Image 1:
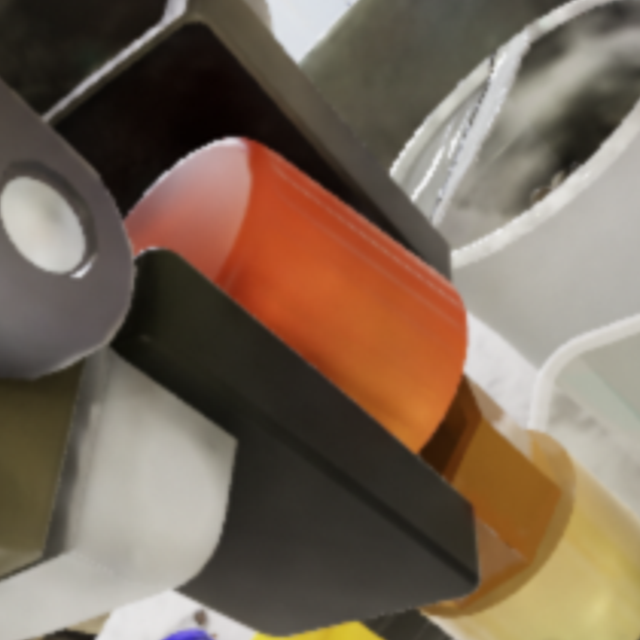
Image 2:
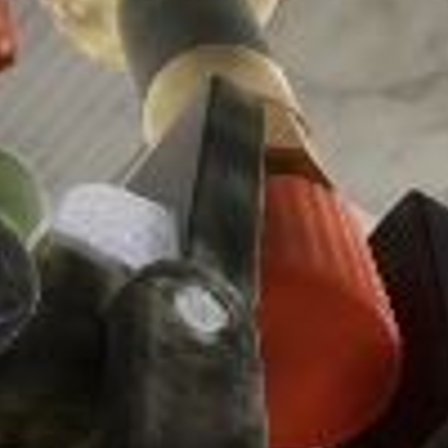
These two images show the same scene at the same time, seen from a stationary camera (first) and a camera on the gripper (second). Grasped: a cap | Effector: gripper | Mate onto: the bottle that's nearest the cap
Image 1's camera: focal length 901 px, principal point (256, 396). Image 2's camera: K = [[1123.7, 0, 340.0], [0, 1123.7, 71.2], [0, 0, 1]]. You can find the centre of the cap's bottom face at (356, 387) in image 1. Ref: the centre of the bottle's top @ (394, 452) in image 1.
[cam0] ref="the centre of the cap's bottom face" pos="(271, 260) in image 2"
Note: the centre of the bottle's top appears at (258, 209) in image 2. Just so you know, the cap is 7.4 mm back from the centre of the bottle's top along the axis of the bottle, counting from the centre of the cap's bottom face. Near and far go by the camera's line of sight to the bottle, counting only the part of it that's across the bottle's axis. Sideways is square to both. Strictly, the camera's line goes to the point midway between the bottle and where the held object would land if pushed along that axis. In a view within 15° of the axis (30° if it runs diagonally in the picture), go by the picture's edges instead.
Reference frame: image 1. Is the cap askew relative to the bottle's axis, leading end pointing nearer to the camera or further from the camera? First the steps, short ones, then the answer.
If it were straight, the cap would be seen about 61° from end-on
It's seen about 53° from end-on
Its back end leans 61 - 53 = 8° nearer to the camera, so its leading end points further from the camera
So: further
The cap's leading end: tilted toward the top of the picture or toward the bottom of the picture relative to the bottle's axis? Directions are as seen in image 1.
up
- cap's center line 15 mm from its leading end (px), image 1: (230, 292)
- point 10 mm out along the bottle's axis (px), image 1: (318, 387)
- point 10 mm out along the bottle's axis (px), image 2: (276, 259)
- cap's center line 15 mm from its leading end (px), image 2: (280, 342)
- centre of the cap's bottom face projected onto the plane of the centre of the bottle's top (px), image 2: (257, 223)
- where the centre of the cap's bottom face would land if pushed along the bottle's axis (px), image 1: (411, 435)
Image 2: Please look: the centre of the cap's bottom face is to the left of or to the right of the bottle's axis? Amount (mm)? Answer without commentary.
0.6 mm left
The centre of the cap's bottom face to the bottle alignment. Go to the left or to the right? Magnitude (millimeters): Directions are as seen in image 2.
0.6 mm right
